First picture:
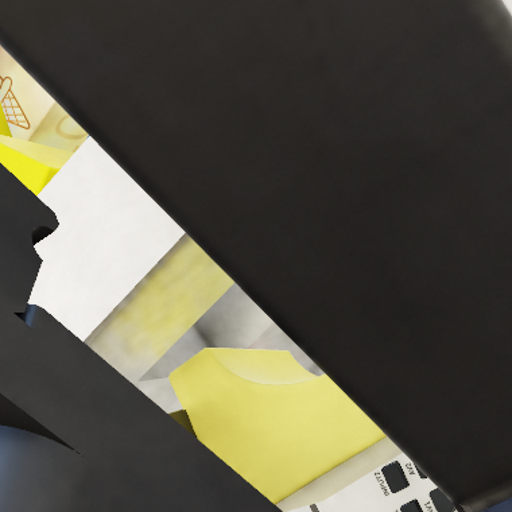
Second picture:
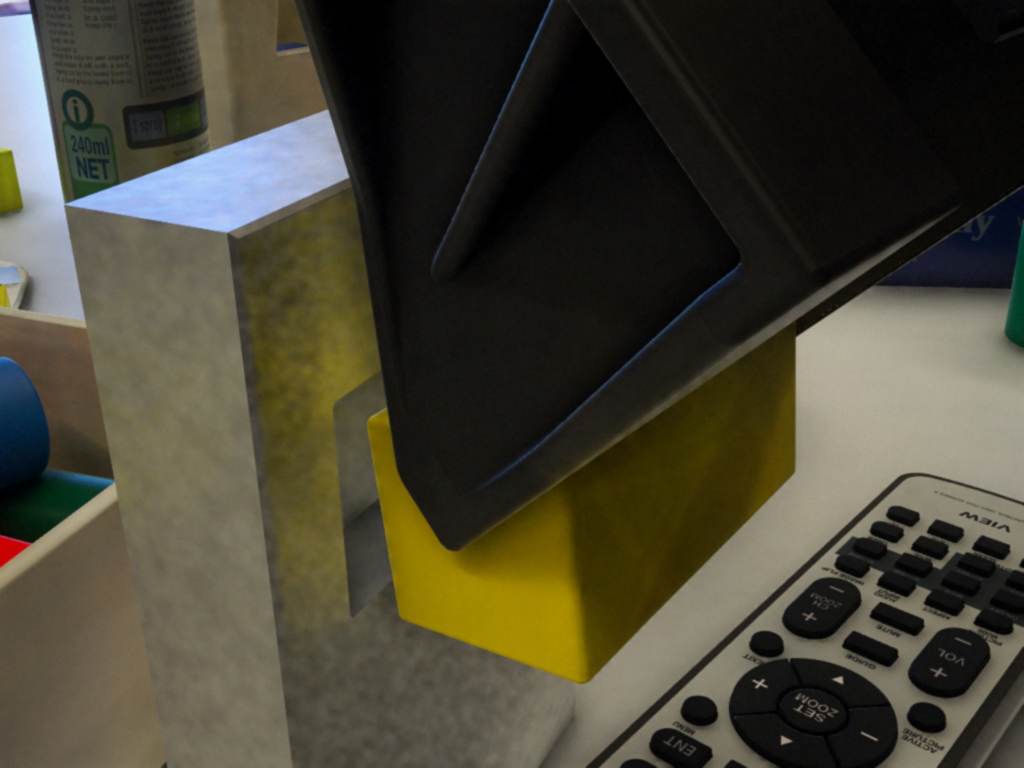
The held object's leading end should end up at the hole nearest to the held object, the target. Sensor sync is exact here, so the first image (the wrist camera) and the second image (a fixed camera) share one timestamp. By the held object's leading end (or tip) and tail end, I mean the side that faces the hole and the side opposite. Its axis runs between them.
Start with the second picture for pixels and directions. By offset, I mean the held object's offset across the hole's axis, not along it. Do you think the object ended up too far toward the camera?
No
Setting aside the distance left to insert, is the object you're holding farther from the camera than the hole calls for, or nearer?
Farther
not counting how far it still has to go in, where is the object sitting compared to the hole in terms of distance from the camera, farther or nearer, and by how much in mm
farther, 2.3 mm
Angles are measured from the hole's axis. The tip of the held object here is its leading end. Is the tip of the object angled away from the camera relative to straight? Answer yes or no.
yes
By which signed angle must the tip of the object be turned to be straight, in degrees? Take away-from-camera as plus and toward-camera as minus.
-12°
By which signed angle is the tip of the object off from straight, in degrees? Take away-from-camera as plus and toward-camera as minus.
+12°
